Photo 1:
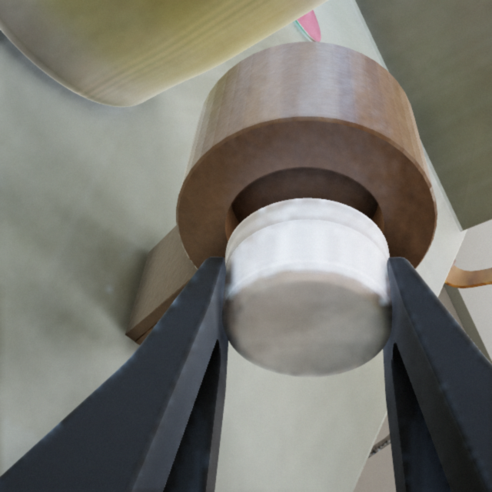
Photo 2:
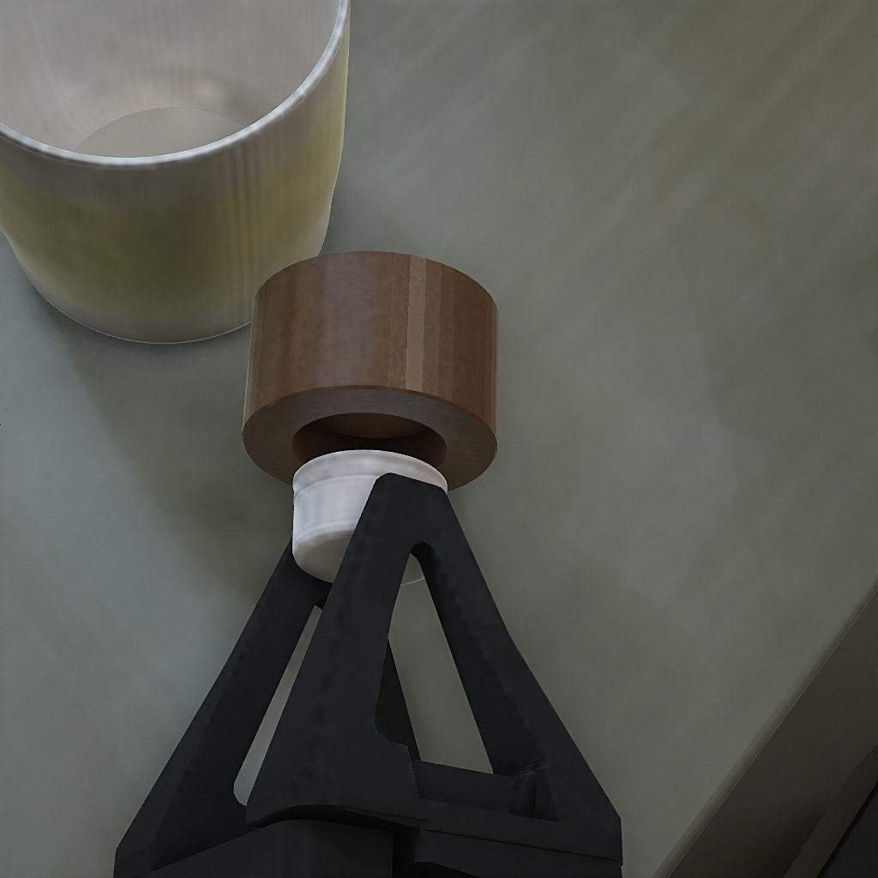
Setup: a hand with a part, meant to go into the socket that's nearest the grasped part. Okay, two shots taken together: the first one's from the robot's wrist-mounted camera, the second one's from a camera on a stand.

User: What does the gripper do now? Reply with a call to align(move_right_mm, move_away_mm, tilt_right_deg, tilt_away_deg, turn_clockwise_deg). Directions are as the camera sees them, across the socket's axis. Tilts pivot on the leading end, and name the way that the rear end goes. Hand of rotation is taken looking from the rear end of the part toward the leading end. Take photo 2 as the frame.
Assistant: align(-0.5, 0.3, 0, 0, 0)
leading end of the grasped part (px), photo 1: (306, 260)
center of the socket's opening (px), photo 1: (303, 231)
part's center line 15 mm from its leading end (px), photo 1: (306, 320)
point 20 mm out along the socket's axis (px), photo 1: (303, 306)
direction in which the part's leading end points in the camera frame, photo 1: [0.07, -0.68, 0.73]
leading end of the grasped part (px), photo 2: (370, 483)
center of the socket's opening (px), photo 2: (369, 448)
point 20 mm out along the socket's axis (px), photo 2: (365, 537)
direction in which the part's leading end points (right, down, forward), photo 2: [0.03, -0.89, 0.45]
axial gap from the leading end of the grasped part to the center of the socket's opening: 8 mm
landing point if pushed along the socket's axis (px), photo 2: (372, 448)
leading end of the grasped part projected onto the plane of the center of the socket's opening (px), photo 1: (306, 232)
